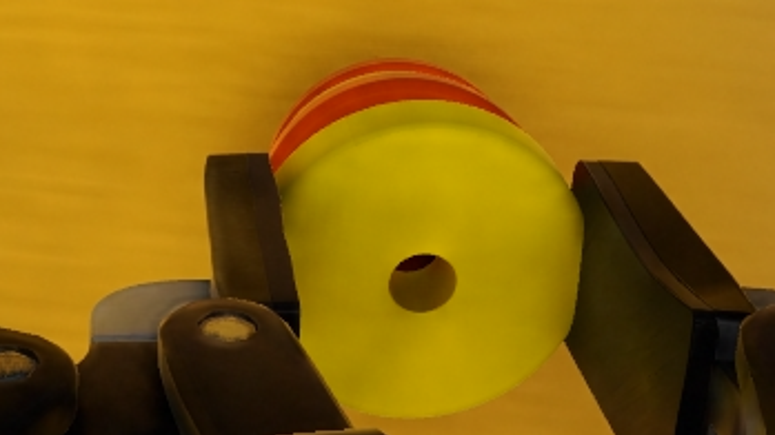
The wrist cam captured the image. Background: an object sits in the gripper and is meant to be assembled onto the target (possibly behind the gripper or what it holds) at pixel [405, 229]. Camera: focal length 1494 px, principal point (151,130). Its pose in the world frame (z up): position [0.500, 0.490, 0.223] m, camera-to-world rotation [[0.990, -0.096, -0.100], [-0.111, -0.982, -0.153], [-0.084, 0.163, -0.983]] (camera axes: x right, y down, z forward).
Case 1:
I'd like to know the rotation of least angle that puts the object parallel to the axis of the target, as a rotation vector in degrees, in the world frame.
[-16, -4, 0]

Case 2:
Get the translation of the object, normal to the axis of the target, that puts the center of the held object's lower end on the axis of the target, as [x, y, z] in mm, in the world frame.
[0.5, -1.4, 0.0]

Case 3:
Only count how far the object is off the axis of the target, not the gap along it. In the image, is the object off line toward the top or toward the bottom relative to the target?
Toward the top

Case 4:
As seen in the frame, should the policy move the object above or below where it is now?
Below

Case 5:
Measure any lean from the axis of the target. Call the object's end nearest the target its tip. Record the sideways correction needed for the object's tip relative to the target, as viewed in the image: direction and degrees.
Right, 5°

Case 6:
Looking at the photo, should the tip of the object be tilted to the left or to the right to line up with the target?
To the right.

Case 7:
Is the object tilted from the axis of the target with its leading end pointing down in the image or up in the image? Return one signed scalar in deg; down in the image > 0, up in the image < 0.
-15

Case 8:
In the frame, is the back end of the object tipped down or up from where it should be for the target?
down

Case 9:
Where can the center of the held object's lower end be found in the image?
(409,243)

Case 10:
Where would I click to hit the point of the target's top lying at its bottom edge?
(401,374)

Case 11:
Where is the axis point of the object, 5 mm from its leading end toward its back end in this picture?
(416,264)

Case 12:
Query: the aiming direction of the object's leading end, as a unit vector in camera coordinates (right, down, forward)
[-0.01, -0.42, 0.91]

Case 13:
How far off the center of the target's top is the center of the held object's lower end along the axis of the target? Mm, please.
Unclear when looking along the axis: about 0 to 19 mm. A look from the side would help.

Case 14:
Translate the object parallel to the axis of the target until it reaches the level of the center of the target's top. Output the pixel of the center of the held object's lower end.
(400,218)

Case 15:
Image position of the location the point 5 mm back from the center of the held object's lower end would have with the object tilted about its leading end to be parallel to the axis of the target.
(412,253)

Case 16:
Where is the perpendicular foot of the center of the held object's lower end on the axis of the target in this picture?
(414,254)
